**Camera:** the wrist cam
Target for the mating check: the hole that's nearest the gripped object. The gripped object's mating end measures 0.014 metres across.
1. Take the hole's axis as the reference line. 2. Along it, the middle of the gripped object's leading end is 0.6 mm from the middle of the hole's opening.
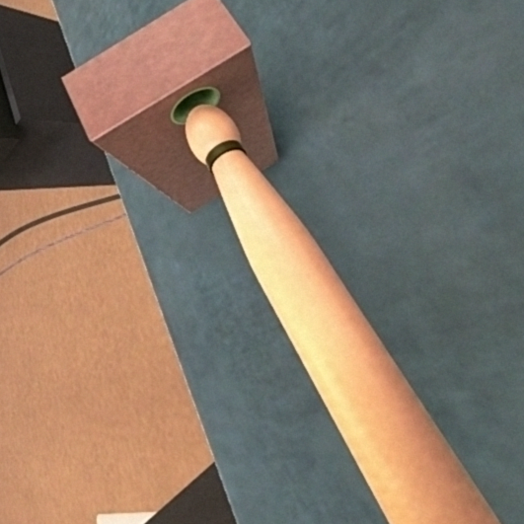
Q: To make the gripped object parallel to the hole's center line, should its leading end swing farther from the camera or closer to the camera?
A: closer

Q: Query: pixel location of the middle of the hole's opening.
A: (195, 106)

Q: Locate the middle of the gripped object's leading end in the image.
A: (197, 110)

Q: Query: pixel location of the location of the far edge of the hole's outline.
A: (201, 116)

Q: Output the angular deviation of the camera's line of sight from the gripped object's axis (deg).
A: 49°

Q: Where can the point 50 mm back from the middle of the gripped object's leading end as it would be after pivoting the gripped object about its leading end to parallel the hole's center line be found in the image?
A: (288, 262)

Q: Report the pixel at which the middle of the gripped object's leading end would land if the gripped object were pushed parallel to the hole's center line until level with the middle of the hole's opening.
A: (196, 109)
